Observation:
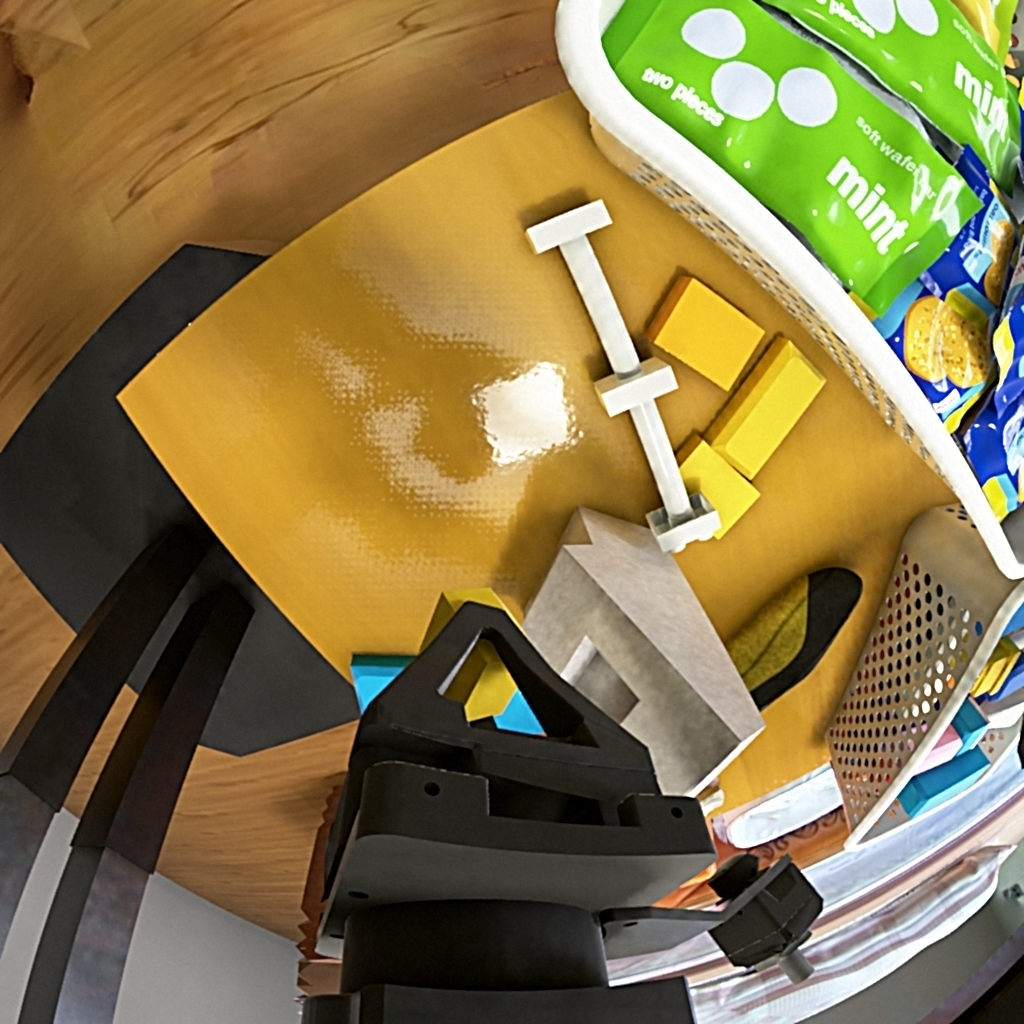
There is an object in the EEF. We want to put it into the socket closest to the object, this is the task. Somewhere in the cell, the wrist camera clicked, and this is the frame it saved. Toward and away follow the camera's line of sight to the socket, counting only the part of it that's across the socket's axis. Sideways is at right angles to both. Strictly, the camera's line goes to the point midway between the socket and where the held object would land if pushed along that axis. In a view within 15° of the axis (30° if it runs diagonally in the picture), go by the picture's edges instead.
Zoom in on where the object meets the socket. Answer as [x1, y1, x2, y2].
[440, 490, 790, 840]
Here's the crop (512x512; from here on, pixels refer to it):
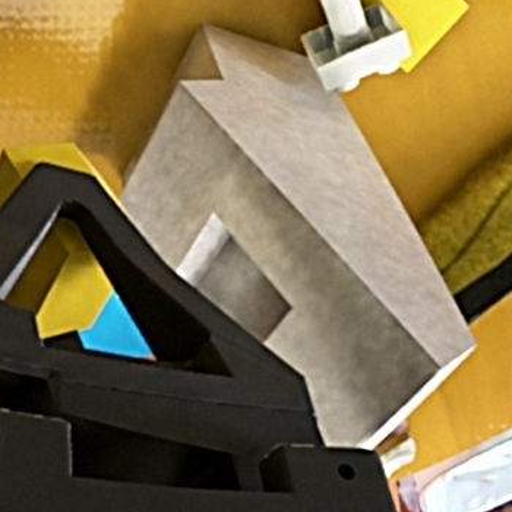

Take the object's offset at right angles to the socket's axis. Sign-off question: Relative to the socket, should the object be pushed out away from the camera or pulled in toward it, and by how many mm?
In toward the camera, 1.9 mm

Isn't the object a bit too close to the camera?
No

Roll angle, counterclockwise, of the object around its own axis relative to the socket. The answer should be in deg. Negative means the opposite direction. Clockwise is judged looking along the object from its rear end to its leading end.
-1
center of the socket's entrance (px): (221, 301)
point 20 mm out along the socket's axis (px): (166, 317)
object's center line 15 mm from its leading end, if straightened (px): (45, 242)
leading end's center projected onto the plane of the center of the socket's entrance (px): (196, 216)
